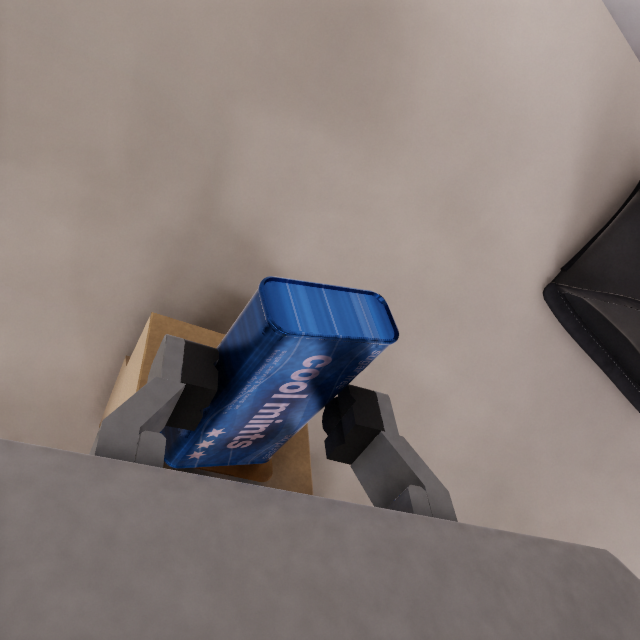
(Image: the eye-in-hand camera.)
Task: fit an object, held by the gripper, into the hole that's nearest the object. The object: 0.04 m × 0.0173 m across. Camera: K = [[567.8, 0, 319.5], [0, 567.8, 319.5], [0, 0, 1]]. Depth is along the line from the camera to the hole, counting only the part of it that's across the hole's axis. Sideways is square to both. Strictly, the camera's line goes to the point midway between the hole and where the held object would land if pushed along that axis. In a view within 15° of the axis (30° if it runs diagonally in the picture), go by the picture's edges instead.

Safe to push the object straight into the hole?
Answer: No. Swing the object's rear end 3.4° left and 5.7° farther from the camera, pivoting on its leading end. Turn it 15.7° clockwise, as seen from its rear end. Move the object 2 mm right. Then slide it straight in.
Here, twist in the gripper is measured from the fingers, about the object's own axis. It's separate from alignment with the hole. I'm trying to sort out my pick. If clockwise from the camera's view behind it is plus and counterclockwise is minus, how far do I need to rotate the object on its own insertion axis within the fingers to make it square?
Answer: 15.3°
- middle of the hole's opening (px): [218, 449]
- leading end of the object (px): [217, 442]
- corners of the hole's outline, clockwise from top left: [163, 414], [271, 440], [272, 484], [156, 460]
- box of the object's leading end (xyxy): [156, 419, 273, 470]
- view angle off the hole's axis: 38.5°
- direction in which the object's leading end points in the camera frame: [-0.50, 0.57, 0.65]
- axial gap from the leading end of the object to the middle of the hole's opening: 2 mm
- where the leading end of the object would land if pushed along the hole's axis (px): [214, 446]
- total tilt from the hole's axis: 6.7°
